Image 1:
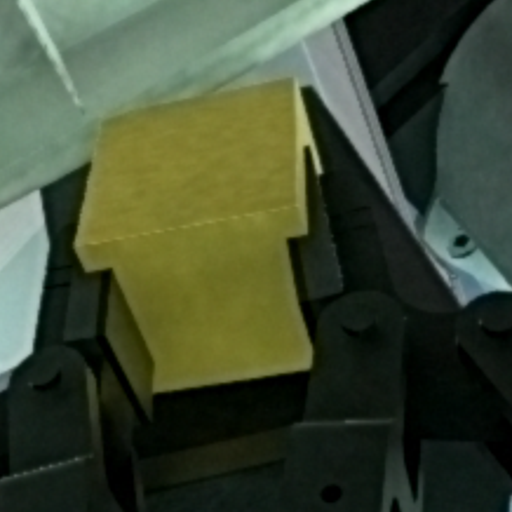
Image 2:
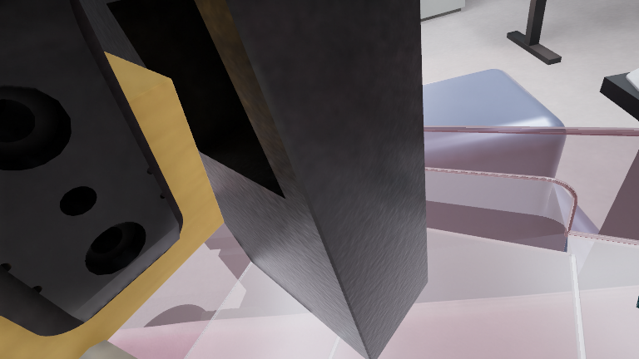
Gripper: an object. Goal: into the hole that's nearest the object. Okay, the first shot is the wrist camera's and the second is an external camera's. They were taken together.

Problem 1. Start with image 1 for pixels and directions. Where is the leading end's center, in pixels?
(245, 307)

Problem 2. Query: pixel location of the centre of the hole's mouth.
(216, 368)

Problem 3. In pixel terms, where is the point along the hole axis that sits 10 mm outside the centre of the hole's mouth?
(211, 327)

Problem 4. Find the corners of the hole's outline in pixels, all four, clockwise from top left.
(103, 328), (285, 289), (343, 412), (135, 460)

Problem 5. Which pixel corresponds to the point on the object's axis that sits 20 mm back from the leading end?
(215, 225)

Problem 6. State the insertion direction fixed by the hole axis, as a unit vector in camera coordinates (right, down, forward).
[0.06, 0.84, 0.53]

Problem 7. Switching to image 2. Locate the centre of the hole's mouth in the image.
(196, 101)

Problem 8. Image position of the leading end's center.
(140, 133)

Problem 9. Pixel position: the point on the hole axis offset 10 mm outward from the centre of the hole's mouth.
(149, 128)

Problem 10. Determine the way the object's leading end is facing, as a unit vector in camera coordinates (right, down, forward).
[0.51, -0.63, 0.59]

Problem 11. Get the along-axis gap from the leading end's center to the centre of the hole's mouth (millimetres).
10.9

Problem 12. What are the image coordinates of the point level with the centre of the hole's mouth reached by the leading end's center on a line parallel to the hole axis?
(187, 106)

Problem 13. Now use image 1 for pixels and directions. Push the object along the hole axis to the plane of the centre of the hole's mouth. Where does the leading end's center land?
(250, 352)

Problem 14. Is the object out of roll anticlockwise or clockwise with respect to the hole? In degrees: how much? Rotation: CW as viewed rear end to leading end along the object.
16.6 degrees clockwise

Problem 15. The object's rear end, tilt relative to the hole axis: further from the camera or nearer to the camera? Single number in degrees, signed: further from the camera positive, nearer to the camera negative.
-4.4

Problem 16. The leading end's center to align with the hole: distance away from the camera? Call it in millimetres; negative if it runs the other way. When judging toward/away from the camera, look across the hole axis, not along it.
-3.6

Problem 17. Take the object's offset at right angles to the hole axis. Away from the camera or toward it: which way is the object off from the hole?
away

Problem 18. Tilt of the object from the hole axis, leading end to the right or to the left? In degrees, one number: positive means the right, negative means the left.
11.0

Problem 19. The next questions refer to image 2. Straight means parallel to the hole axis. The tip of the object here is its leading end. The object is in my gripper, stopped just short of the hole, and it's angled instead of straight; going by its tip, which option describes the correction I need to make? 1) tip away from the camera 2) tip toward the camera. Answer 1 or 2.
2

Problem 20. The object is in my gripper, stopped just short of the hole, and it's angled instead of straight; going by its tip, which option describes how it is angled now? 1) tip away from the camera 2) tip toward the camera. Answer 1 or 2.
1
